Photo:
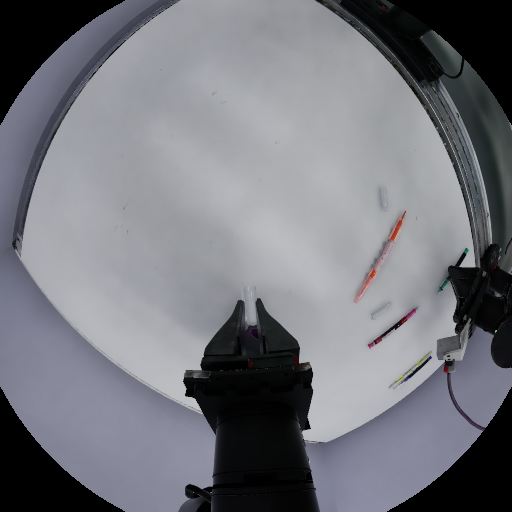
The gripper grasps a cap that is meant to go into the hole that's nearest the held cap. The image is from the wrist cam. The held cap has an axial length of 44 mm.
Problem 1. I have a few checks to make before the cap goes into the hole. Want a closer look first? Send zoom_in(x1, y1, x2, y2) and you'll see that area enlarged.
zoom_in(200, 260, 300, 360)
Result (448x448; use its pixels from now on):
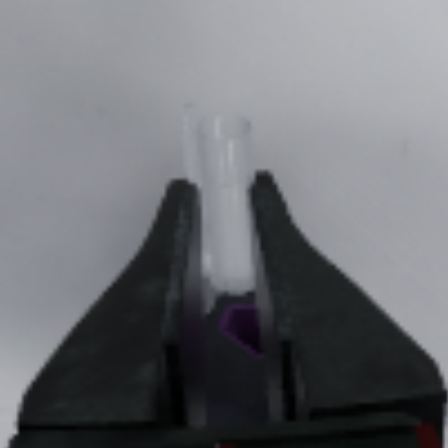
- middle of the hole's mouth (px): (264, 328)
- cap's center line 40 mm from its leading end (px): (215, 123)
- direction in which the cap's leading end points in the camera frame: [0.06, 0.95, 0.31]
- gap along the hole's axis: 18.6 mm
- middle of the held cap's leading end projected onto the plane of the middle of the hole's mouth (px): (233, 323)

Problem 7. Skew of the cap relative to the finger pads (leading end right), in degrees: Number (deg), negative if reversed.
0

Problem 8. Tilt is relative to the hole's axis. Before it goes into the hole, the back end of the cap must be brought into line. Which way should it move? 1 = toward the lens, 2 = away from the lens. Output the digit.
1

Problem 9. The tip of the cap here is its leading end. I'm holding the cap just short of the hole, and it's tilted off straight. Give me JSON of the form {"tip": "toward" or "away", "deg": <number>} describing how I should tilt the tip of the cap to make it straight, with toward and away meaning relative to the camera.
{"tip": "away", "deg": 15}

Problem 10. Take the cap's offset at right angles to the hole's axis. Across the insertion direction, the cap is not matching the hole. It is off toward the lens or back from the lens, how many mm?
Back from the lens, 2.1 mm.

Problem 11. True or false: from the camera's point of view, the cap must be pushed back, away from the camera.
False
